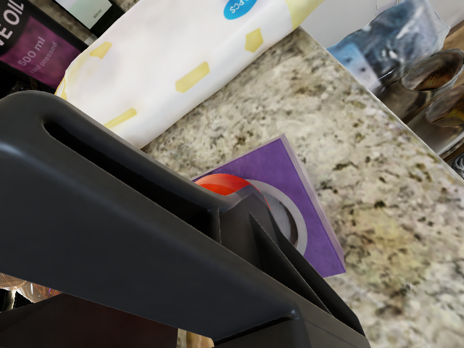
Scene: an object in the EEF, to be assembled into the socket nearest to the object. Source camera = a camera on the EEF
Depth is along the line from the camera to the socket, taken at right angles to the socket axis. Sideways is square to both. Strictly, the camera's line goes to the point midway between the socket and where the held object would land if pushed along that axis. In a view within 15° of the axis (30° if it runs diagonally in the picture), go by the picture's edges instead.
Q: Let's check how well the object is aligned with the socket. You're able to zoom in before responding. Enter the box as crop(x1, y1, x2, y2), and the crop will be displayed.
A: crop(60, 70, 310, 320)
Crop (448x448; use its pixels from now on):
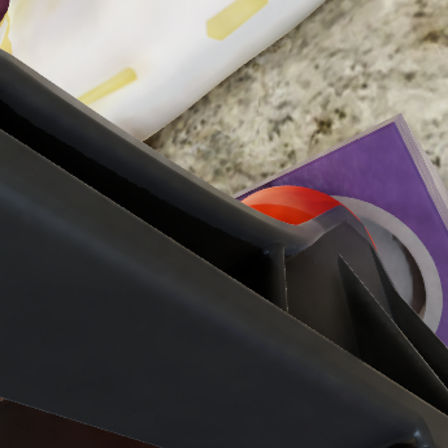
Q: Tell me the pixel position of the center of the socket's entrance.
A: [337, 291]
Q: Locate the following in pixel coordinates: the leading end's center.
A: [294, 269]
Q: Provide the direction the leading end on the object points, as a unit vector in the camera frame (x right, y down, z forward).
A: [0.26, -0.23, 0.94]
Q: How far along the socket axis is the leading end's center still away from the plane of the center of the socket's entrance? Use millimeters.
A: 5 mm
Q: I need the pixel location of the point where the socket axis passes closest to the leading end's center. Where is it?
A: [334, 299]
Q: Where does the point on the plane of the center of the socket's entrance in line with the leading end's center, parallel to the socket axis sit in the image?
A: [299, 263]
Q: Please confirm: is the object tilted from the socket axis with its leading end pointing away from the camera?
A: Yes
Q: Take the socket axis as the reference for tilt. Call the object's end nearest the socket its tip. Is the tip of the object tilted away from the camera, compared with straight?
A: Yes
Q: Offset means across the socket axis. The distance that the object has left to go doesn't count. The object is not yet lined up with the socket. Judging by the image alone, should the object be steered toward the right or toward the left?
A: Toward the right
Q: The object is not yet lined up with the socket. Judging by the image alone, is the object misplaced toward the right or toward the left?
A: Toward the left
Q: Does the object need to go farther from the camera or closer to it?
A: Farther from the camera, by 2 mm.
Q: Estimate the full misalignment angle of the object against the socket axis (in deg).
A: 4°
